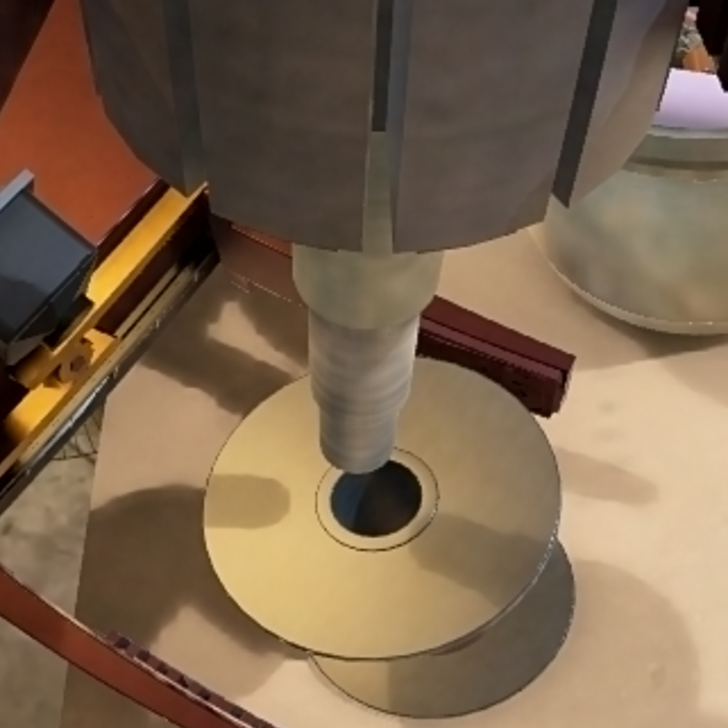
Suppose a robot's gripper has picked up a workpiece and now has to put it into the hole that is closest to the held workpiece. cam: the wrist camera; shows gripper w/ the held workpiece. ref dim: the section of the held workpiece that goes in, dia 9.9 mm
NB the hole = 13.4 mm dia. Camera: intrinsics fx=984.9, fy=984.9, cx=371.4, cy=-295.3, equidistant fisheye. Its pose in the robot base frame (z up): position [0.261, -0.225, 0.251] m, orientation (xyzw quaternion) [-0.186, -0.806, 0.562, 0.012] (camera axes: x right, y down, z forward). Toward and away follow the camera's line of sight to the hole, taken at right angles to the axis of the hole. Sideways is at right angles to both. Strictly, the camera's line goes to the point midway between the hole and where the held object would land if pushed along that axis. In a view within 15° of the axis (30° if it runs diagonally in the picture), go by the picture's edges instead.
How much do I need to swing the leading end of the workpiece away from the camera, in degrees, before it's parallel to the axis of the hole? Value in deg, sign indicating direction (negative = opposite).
-6
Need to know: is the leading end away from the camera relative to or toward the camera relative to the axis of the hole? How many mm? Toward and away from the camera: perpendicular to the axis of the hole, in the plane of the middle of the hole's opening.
Toward, 1.0 mm
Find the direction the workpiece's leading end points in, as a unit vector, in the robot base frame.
[0.21, -0.08, -0.98]
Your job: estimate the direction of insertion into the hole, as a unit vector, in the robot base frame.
[0.00, 0.00, -1.00]
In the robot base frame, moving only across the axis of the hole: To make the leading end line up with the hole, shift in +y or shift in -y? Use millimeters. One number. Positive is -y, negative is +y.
0.9
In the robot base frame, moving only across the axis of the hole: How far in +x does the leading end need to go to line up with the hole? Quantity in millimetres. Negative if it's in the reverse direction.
1.3
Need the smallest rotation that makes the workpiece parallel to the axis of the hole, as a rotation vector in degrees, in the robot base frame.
[4, 12, 0]
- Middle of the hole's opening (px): (376, 497)
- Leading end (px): (356, 445)
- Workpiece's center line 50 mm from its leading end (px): (368, 242)
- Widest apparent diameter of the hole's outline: 90 px
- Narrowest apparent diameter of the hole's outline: 75 px
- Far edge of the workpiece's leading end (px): (342, 416)
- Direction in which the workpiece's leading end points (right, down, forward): [-0.03, 0.92, 0.38]
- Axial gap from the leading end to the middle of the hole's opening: 21.9 mm
